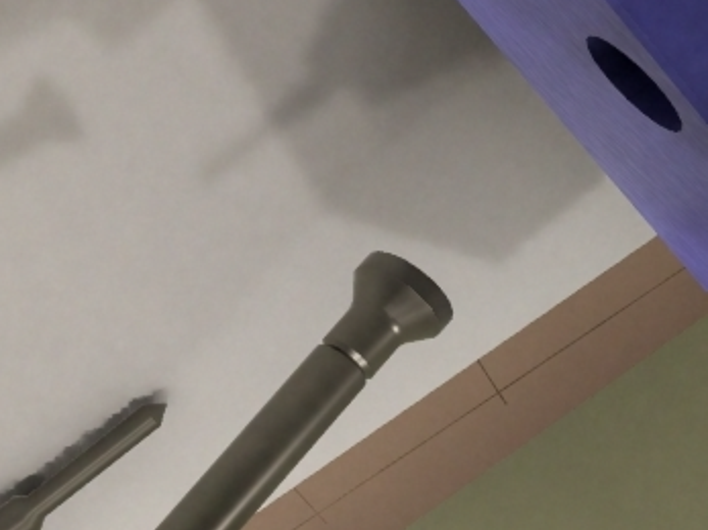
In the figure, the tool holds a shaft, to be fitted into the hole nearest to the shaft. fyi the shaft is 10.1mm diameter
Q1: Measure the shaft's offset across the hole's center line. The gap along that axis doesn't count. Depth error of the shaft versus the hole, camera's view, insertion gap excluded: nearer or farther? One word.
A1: farther

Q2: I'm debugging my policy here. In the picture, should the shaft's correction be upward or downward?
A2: Upward

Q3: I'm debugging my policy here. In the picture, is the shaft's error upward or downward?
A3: Downward

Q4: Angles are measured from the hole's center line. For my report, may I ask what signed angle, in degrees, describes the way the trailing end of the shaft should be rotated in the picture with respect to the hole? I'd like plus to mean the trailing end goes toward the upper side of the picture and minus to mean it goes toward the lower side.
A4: +8.4°

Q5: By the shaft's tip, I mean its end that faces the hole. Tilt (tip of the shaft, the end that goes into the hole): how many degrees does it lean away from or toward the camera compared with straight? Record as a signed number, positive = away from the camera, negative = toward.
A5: 23.9°
